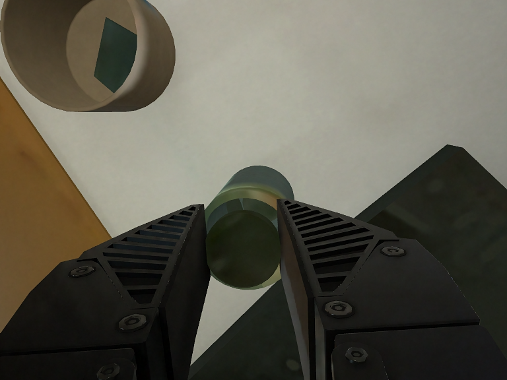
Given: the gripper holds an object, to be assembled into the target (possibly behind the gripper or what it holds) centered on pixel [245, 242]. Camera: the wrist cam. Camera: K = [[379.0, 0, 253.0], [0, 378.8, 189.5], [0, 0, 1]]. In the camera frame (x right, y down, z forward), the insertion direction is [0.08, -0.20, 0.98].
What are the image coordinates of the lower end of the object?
x=244, y=245
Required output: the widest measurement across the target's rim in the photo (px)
91
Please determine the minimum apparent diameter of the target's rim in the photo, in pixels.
85
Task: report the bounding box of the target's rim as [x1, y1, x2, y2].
[201, 198, 291, 284]
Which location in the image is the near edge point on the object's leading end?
x=255, y=211
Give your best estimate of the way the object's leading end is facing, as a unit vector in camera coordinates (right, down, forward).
[0.10, -0.15, 0.98]
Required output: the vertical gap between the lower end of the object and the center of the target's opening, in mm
4.4
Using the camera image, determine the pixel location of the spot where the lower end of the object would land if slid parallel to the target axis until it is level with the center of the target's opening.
x=245, y=241
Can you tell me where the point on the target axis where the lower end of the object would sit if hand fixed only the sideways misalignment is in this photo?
x=244, y=246
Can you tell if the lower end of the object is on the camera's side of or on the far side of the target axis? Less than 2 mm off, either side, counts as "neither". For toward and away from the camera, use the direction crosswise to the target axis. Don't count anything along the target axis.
neither
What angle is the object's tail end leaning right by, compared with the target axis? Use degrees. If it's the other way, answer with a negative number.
-2
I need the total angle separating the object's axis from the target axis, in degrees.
3
